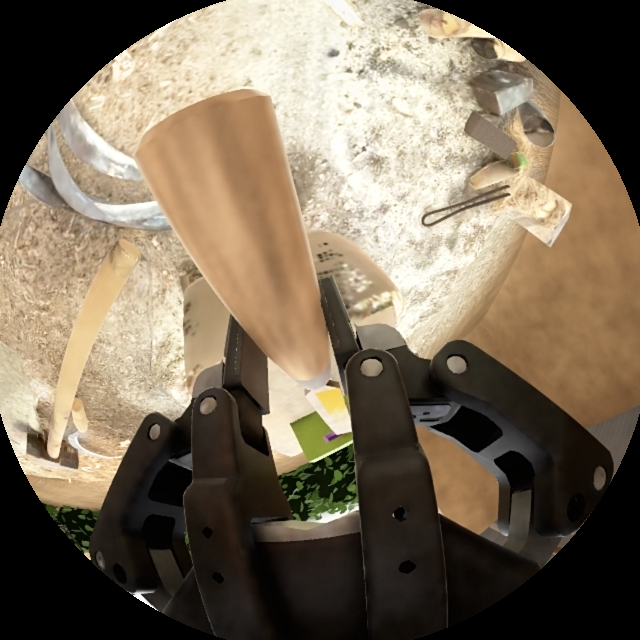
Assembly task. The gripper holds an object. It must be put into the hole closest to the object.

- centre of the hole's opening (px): (334, 434)
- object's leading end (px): (344, 431)
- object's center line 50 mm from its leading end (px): (340, 424)

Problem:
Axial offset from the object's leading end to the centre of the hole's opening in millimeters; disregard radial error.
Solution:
Can't tell exactly from nearly end-on: about 0 to 13 mm. A side view would settle it.
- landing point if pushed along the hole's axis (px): (344, 431)

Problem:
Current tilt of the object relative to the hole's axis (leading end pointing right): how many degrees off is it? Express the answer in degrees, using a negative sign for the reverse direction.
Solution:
1

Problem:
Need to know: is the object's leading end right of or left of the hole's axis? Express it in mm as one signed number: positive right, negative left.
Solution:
13

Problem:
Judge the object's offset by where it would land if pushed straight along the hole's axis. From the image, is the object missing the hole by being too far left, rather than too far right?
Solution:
No

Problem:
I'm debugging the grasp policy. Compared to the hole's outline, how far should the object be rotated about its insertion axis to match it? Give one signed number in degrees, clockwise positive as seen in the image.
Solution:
-16°

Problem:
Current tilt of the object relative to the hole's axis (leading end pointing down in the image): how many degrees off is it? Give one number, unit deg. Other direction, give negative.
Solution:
1

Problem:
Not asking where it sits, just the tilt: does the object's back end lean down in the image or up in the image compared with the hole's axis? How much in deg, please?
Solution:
up, 1°
